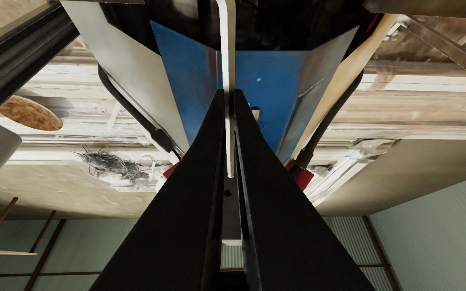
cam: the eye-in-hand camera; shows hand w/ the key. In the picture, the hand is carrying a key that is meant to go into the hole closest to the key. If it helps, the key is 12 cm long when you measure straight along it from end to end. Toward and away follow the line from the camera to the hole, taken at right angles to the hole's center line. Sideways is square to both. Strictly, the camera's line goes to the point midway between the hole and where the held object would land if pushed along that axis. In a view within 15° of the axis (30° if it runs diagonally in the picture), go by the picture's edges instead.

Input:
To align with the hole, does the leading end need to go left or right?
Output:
left

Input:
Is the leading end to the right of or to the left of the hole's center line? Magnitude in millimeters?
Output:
right, 8.6 mm

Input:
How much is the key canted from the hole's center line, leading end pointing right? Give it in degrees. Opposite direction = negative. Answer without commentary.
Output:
-10

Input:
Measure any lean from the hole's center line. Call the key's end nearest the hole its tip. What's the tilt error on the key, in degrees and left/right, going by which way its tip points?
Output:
10° left

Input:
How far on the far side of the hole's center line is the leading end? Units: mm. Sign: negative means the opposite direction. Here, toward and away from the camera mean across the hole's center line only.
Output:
6.1

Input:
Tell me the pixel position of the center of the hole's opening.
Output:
(228, 193)

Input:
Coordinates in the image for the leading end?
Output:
(230, 176)

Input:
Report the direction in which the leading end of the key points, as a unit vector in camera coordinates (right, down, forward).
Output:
[0.00, 0.60, 0.80]

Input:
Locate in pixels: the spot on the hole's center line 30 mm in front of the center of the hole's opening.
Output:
(219, 178)

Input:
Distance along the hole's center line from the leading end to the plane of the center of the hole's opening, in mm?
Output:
13.1 mm

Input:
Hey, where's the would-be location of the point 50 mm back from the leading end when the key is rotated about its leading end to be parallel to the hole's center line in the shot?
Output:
(214, 140)

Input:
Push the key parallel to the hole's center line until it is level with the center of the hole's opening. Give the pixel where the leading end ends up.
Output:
(233, 182)
